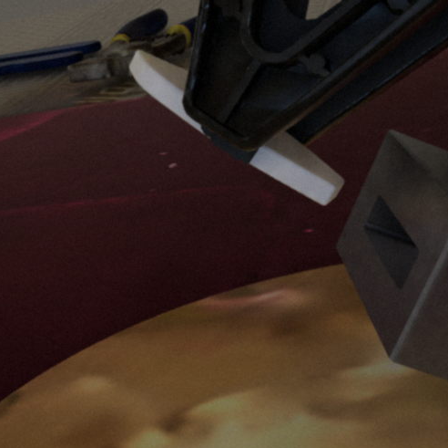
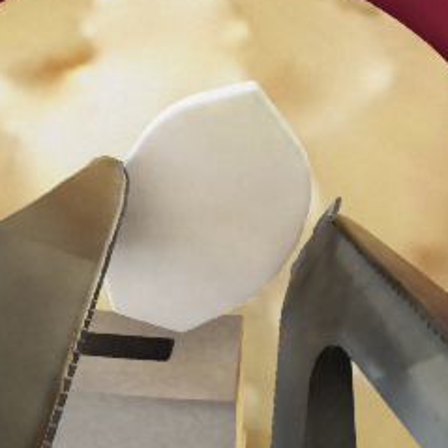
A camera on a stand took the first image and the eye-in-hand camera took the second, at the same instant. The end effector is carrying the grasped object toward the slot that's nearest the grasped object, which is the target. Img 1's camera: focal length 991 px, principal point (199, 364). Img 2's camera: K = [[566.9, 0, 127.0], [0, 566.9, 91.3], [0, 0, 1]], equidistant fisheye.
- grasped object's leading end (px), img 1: (338, 195)
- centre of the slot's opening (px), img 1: (388, 239)
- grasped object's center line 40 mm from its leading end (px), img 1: (142, 63)
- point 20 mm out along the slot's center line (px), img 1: (267, 195)
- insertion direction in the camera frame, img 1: [0.94, 0.30, 0.18]
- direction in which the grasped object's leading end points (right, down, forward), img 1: [0.79, 0.58, -0.18]
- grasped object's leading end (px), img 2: (146, 317)
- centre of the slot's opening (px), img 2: (87, 343)
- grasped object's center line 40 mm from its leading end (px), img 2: (260, 98)
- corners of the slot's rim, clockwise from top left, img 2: (16, 324), (176, 337), (169, 361), (1, 345)
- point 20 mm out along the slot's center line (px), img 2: (72, 238)
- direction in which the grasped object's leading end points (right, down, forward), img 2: [-0.32, 0.85, 0.42]
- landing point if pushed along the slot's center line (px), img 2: (149, 353)
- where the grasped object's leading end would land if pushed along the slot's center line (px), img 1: (378, 210)

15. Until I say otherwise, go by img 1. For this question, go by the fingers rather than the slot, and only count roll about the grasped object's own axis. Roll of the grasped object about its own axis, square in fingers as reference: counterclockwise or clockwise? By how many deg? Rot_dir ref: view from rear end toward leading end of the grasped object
clockwise, 5°

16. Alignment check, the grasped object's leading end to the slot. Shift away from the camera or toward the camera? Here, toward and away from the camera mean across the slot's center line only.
toward

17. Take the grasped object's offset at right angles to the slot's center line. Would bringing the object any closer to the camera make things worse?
No

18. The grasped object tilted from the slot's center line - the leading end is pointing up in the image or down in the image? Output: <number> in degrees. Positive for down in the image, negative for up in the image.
14

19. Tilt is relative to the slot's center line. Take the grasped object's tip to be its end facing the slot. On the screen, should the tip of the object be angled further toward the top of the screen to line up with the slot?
Yes

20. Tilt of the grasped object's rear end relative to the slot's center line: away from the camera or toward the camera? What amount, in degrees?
away, 24°

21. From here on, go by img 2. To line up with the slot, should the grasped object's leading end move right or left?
left
